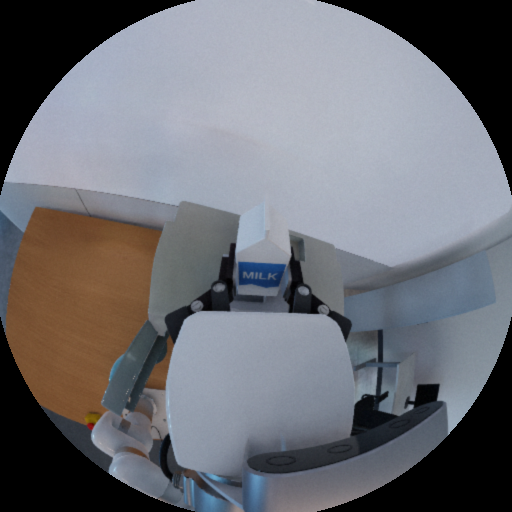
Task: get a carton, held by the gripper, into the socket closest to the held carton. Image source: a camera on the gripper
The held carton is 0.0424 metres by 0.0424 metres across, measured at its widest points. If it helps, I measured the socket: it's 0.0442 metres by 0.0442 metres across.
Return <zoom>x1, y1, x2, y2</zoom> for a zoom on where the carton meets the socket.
<zoom>180, 190, 350, 360</zoom>
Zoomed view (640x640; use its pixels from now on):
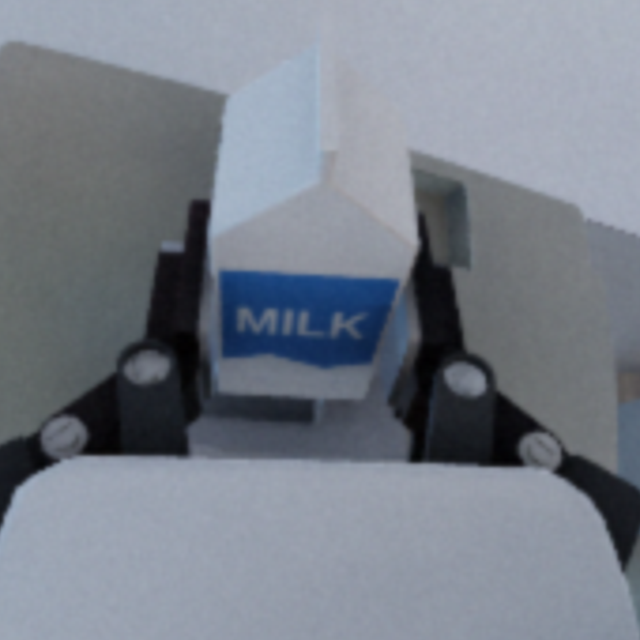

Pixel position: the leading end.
(293, 334)

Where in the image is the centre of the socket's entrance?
(253, 353)

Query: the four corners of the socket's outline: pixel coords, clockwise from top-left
(191, 287), (324, 296), (321, 424), (176, 414)

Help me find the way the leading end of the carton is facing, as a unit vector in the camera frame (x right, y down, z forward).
[-0.06, 0.60, 0.80]

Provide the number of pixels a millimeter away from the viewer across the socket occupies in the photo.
2.9

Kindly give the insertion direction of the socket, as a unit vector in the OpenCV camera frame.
[-0.05, 0.53, 0.85]

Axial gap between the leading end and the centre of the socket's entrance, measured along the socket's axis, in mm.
Can't tell exactly at this size: probably 9 to 32 mm. A closer look would settle it.

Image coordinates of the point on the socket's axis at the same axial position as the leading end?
(253, 336)

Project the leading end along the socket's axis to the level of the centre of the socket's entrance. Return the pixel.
(290, 351)

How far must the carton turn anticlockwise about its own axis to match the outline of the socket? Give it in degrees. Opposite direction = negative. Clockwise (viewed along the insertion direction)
-1

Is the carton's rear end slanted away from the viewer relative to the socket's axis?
Yes
